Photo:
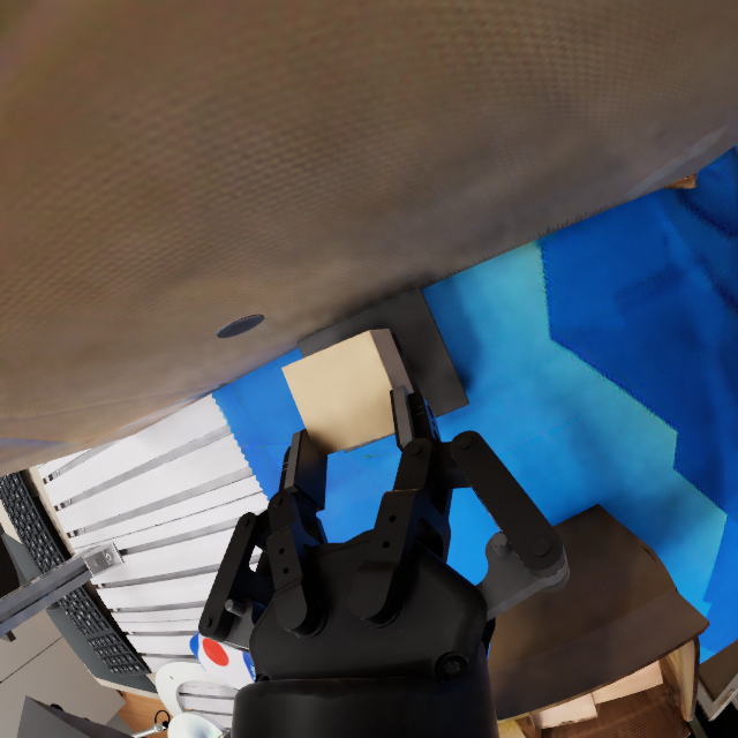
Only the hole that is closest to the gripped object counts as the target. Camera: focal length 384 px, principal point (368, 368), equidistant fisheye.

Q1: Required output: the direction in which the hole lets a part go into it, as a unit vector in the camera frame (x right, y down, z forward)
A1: [0.17, -0.07, 0.98]

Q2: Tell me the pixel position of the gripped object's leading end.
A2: (366, 381)

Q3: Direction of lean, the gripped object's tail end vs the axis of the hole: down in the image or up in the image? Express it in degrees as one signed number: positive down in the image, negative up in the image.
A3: 2

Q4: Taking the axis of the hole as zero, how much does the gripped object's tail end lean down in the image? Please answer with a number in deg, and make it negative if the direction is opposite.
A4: 2

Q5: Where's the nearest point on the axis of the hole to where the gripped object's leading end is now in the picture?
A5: (369, 387)

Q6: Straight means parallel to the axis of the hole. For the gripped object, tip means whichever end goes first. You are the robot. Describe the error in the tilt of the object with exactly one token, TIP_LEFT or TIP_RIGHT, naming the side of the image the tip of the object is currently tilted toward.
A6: TIP_RIGHT

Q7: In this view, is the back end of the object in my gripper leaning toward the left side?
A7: Yes

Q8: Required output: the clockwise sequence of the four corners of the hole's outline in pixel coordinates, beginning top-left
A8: (324, 363), (394, 332), (425, 404), (355, 432)

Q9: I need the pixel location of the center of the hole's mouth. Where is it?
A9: (374, 383)

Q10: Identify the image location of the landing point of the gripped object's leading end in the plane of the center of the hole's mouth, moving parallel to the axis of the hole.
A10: (372, 378)

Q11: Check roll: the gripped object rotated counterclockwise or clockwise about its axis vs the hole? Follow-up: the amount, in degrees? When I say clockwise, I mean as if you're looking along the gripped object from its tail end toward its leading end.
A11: 2 degrees clockwise

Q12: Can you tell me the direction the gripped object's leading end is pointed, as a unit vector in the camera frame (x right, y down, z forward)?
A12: [0.23, -0.12, 0.97]

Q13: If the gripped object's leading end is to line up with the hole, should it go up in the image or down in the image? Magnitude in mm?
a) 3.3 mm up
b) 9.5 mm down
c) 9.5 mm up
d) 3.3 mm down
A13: d

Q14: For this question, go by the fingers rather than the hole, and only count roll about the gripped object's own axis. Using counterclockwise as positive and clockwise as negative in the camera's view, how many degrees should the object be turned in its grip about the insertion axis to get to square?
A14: +4°

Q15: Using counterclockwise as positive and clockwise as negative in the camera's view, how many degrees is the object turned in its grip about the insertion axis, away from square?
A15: -4°

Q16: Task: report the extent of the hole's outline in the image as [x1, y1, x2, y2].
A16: [324, 332, 425, 432]

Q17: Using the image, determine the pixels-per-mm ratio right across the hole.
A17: 1.5

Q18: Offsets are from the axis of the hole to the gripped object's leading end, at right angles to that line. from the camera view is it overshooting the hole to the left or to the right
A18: to the left

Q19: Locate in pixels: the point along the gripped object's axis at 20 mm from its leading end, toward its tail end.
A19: (358, 387)
